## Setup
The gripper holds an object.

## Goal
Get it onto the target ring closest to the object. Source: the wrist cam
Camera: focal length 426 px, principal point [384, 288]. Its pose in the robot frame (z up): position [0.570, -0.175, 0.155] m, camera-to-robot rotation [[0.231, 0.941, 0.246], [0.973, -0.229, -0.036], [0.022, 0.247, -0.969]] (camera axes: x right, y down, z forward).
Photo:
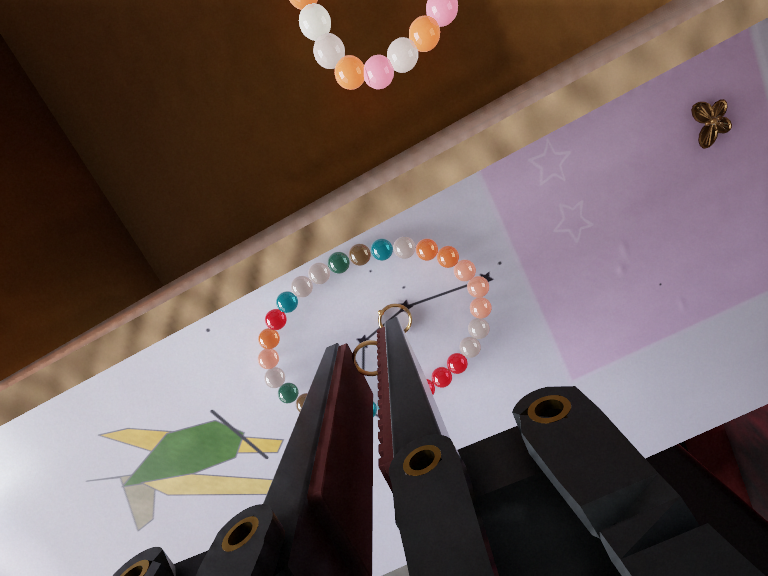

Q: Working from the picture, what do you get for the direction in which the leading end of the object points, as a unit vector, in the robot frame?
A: [-0.06, -0.01, -1.00]
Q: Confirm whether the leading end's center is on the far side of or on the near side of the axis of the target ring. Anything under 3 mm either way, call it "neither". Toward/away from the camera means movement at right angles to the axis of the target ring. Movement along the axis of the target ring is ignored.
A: far side
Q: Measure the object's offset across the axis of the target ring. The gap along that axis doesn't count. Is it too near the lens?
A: No
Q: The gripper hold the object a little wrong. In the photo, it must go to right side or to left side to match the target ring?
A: Right side
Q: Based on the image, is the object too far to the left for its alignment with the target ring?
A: Yes
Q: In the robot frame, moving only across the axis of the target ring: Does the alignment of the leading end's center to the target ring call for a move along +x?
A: no
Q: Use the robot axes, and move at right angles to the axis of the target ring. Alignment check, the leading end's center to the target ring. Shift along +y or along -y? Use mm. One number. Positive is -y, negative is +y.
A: -9
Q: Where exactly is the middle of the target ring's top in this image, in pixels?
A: [394, 320]
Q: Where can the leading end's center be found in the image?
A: [371, 355]
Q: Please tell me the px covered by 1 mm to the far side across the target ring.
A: 2.6
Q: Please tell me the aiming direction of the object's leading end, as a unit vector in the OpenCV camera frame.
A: [-0.04, -0.30, 0.95]
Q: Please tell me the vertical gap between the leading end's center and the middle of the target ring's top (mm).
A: 17 mm
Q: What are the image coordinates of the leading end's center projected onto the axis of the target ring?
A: [396, 337]
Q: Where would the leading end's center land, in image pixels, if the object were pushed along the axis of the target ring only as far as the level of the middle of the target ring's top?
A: [372, 336]
